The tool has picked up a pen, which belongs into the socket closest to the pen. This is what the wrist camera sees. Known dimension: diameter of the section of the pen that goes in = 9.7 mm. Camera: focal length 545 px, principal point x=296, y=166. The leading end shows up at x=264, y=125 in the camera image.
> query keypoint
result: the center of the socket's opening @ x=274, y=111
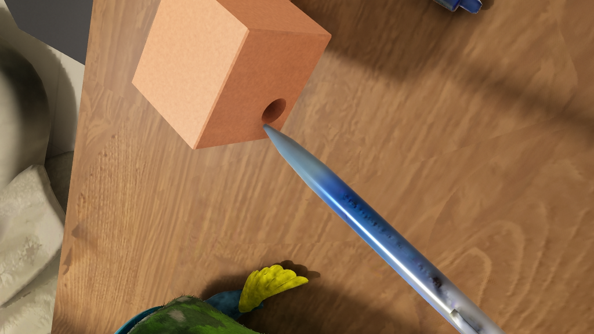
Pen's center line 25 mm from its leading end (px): x=308, y=167
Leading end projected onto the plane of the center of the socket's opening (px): x=260, y=121
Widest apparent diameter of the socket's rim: 32 px
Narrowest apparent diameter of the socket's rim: 16 px
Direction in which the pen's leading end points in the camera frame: [-0.65, -0.63, 0.42]
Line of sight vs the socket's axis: 61°
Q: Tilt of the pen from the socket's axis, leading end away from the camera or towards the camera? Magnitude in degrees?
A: Away, 1°
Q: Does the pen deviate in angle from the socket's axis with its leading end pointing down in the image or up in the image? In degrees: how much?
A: Down, 1°
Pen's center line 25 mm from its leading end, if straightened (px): x=308, y=168
